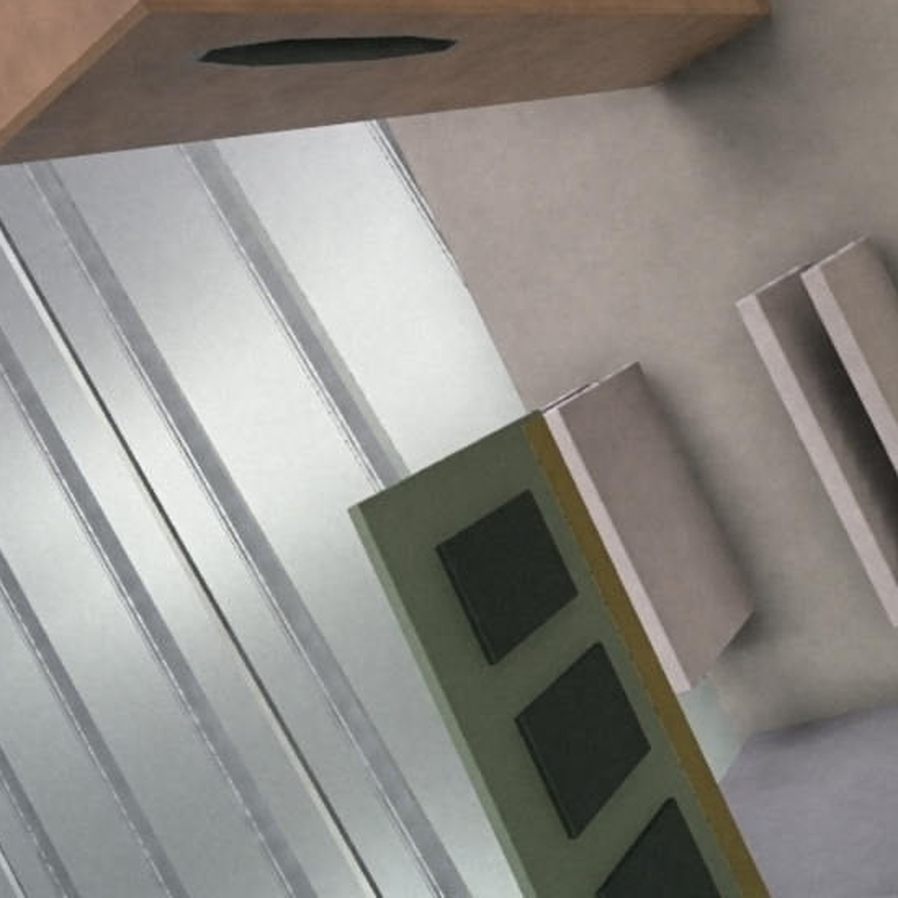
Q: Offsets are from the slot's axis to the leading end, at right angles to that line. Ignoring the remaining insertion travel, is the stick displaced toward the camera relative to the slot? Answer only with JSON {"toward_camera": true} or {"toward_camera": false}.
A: {"toward_camera": false}

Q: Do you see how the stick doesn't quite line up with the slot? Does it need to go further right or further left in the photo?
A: It needs to go further right.
